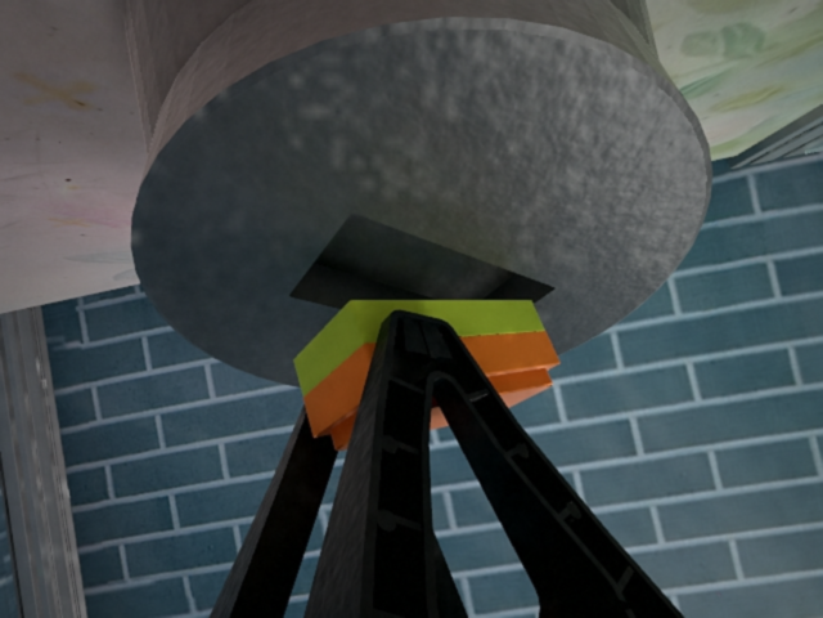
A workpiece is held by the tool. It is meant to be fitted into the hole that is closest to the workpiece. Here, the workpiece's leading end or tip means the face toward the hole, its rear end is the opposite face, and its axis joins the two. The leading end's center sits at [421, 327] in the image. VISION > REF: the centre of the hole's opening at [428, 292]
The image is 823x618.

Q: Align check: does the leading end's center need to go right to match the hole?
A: yes
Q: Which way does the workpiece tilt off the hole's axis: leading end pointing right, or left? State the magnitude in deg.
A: 11° left
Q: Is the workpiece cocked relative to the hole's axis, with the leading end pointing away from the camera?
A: no
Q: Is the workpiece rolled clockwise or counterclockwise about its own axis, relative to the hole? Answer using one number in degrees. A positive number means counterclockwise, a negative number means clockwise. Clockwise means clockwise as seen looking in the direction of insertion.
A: 0
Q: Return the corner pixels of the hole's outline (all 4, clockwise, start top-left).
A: [351, 212], [556, 288], [477, 343], [288, 296]
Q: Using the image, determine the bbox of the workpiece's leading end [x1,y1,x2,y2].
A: [292, 299, 532, 360]
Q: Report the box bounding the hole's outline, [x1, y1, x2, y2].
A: [288, 212, 556, 343]
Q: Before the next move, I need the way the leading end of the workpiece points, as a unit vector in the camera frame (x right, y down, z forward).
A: [-0.32, -0.87, 0.36]
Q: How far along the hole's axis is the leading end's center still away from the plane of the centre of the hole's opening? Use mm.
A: 11.2 mm
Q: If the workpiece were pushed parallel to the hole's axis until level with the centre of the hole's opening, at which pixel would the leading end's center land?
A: [416, 293]
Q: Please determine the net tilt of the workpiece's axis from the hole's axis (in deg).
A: 15
